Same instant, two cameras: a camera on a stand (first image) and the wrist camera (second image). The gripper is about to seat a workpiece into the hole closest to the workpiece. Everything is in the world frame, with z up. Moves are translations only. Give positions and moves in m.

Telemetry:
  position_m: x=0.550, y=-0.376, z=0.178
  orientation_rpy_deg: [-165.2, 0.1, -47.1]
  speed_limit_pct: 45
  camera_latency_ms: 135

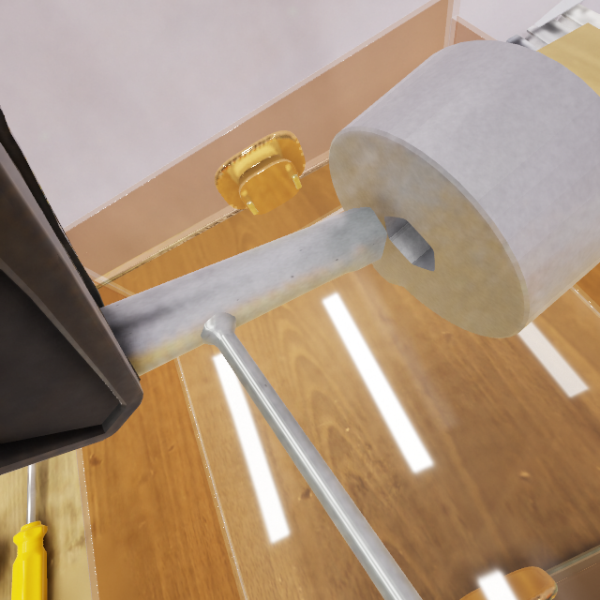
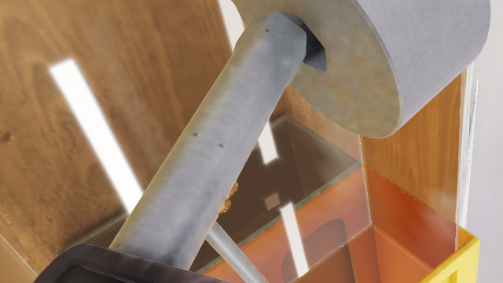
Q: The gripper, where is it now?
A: x=0.550, y=-0.376, z=0.178
